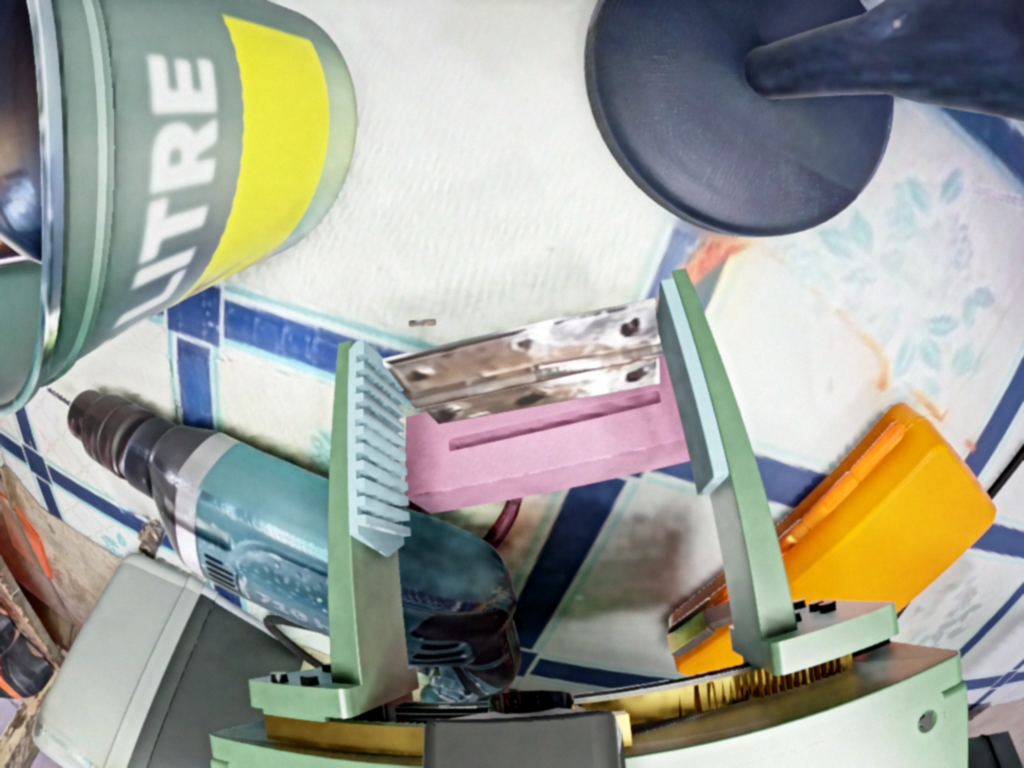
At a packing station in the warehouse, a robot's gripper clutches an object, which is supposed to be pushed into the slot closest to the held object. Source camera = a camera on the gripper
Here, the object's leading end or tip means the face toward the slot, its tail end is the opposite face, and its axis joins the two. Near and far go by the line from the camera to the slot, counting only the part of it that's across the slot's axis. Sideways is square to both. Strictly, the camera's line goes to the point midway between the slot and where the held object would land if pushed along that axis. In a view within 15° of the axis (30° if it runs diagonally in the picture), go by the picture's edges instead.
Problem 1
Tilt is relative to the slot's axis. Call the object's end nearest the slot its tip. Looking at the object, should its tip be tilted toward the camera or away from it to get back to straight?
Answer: toward
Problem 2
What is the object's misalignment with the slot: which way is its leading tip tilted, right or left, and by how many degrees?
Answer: Left, 5.3 degrees
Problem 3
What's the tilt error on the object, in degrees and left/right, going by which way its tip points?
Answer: 5.3° left
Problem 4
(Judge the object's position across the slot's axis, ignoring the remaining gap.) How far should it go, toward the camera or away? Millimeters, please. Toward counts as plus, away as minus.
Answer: -2 mm
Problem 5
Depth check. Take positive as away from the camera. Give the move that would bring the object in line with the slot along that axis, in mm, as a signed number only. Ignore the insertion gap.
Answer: +2
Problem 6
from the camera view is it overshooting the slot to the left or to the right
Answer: to the right
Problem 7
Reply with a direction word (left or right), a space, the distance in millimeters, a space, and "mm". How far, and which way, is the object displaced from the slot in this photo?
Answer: right 2 mm
